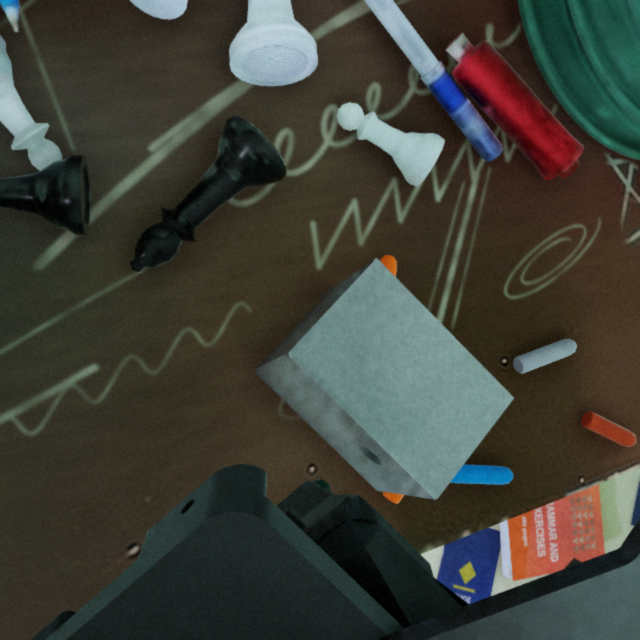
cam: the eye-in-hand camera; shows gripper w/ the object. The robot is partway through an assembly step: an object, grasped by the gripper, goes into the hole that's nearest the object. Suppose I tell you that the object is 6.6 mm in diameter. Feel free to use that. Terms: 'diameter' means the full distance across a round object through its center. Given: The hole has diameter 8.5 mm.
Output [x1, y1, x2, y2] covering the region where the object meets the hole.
[310, 410, 410, 510]
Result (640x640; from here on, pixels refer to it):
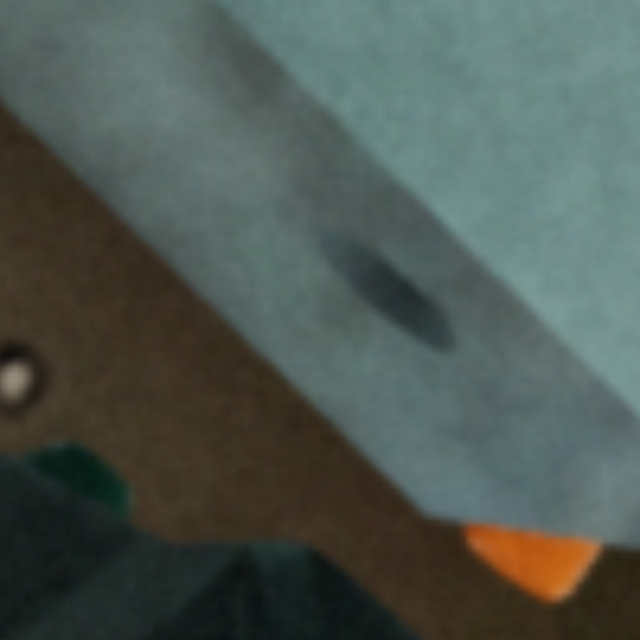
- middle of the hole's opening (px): [386, 289]
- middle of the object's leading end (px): [98, 467]
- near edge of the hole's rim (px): [401, 273]
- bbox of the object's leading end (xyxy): [46, 424, 150, 510]
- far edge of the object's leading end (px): [89, 479]
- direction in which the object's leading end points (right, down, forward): [0.61, -0.69, 0.38]
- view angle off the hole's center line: 76.3 deg
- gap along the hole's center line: 15.7 mm
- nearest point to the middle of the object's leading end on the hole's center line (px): [170, 552]
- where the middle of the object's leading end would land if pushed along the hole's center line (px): [319, 202]
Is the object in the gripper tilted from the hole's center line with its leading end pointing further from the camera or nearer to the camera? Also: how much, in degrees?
further, 2.9 deg
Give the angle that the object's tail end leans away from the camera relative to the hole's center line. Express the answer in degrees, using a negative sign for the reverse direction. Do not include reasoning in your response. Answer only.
-2.9
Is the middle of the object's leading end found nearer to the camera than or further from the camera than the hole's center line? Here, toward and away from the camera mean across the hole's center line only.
nearer
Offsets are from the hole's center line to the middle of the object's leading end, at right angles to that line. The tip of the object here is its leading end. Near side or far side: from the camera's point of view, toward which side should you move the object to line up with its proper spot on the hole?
Far side
